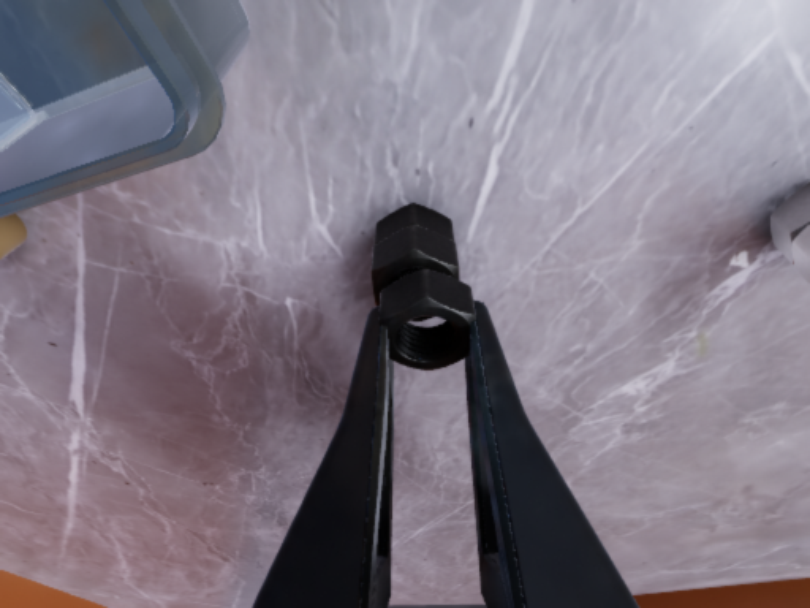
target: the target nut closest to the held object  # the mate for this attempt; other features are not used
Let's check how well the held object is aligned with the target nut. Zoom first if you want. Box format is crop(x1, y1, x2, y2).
crop(330, 180, 510, 360)
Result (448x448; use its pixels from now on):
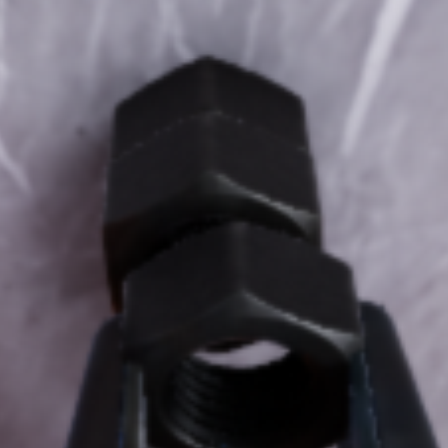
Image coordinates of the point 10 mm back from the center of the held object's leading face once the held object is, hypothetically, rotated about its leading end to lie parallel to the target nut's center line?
(243, 380)
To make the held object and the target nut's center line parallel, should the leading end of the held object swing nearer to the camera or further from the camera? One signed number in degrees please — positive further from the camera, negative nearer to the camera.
-1
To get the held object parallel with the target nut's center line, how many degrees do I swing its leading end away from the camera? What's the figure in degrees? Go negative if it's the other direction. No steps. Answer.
-1
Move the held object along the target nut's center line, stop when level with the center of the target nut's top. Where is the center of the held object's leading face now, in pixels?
(239, 289)
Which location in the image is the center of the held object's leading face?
(240, 312)
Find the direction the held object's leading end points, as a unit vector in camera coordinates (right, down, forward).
[0.00, -0.68, 0.74]
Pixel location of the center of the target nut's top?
(214, 276)
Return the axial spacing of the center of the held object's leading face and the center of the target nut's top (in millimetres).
3.6 mm
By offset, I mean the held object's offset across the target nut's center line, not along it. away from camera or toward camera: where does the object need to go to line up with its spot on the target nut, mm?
toward camera, 2.1 mm
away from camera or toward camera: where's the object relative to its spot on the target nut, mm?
away from camera, 2.1 mm
